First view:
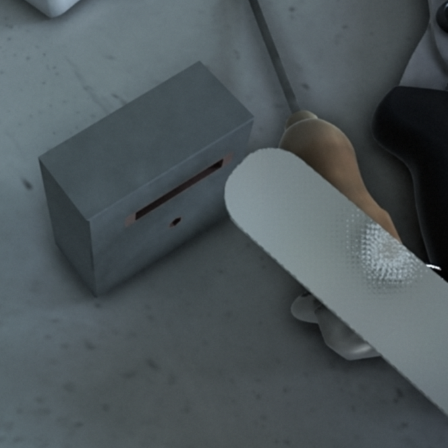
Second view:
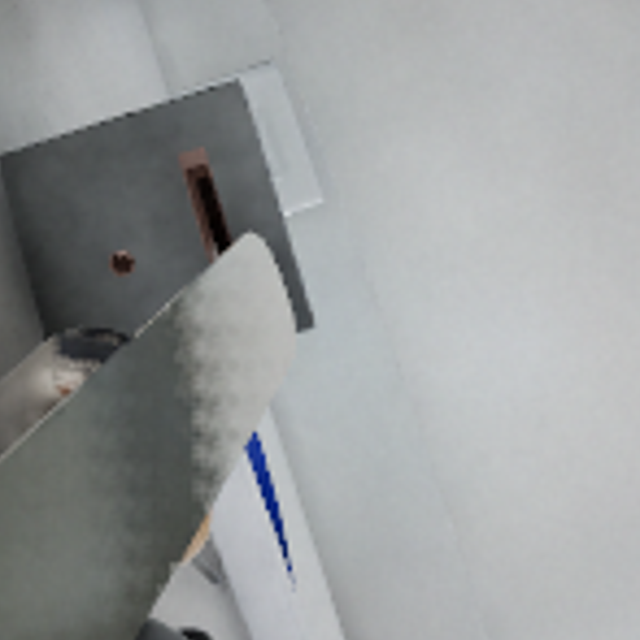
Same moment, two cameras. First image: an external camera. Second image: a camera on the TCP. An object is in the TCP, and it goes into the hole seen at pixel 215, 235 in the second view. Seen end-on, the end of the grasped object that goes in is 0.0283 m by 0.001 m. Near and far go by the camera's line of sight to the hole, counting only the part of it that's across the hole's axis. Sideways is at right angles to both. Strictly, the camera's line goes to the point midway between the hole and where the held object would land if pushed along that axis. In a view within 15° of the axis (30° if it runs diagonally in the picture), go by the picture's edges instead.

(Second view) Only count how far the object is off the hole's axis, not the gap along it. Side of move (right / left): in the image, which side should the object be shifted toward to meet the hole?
Left
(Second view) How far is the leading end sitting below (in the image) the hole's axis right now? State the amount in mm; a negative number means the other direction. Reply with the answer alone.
10.1
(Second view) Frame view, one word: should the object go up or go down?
up
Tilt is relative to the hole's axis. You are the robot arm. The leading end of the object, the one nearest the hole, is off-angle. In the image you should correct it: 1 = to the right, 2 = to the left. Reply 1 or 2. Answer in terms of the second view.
2
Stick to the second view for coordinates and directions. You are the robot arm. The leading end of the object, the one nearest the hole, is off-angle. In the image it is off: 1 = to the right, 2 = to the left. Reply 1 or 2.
1
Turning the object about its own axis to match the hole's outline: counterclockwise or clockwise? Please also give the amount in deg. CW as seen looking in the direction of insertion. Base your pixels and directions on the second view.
1.0° clockwise
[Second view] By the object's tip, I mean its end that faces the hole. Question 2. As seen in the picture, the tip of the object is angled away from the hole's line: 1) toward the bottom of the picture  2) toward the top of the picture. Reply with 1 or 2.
2
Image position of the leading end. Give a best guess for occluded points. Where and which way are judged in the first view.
[237, 165]
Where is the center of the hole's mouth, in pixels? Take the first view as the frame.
[179, 189]
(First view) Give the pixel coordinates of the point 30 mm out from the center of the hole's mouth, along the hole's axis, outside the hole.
[243, 263]
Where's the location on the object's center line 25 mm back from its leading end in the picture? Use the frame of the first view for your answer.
[304, 223]
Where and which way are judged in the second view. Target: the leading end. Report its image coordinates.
[280, 280]
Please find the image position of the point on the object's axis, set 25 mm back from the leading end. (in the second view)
[251, 321]
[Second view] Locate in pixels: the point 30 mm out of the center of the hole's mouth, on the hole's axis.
[198, 226]
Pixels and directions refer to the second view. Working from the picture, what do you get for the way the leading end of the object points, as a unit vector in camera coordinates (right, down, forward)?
[0.29, -0.22, 0.93]
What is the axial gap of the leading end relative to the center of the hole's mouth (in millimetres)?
7.8
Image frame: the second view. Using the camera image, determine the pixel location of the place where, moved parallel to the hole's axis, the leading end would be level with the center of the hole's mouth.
[281, 280]
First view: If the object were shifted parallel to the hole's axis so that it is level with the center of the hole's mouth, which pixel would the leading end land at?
[220, 146]
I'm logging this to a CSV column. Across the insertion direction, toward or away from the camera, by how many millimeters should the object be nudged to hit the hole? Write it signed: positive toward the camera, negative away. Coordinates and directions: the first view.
-4.6
